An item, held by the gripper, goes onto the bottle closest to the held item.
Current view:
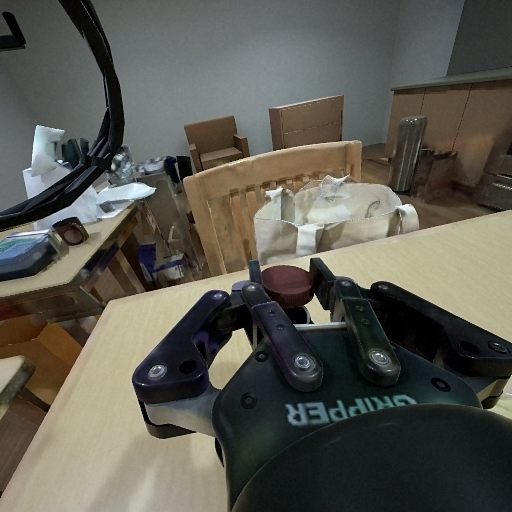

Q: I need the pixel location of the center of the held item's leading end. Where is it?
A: [285, 290]
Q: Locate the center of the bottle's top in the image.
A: [286, 316]
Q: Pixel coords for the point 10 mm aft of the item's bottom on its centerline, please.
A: [285, 278]
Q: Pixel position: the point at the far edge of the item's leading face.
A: [282, 275]
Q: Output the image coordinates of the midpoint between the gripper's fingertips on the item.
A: [282, 270]
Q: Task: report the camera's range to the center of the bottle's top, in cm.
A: 18.1 cm
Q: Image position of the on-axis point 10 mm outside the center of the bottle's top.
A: [285, 307]
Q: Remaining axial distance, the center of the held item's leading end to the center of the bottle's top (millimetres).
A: 22 mm
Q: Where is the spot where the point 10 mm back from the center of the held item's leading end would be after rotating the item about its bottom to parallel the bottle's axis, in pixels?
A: [284, 280]
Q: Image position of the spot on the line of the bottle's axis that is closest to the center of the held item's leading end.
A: [284, 296]
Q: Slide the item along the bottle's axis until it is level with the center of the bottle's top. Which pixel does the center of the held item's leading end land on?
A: [287, 309]
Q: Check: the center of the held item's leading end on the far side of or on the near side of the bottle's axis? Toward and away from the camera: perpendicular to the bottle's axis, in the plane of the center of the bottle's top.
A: far side
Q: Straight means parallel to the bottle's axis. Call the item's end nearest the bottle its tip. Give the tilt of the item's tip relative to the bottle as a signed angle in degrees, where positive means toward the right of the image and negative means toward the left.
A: -8°
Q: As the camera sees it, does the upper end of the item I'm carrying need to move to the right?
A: No
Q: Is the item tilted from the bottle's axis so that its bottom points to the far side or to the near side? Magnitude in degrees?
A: near side, 10°
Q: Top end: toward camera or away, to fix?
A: toward
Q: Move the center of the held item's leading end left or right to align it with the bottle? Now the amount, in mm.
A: left, 1 mm
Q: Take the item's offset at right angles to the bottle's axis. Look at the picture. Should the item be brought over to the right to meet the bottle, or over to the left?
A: left
